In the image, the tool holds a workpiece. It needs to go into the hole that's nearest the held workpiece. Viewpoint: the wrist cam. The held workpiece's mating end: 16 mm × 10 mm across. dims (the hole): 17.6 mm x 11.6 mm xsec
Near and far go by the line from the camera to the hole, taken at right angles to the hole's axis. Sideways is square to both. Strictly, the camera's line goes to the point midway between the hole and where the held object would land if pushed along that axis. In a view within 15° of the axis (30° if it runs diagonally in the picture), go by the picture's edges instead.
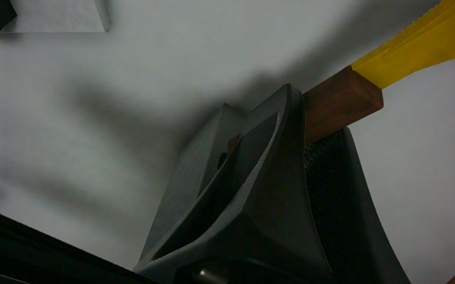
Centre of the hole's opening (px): (236, 170)
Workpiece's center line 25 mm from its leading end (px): (283, 133)
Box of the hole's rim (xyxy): [216, 150, 255, 190]
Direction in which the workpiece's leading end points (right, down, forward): [-0.59, 0.37, 0.71]
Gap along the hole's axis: 7 mm
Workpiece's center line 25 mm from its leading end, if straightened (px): (278, 123)
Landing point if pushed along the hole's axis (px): (232, 164)
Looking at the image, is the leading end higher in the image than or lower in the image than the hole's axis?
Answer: Higher
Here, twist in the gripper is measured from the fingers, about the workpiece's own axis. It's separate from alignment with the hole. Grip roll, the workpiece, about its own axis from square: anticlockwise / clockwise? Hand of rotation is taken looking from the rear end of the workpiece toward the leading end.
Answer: Anticlockwise
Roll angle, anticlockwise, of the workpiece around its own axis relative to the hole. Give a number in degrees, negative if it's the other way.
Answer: +12
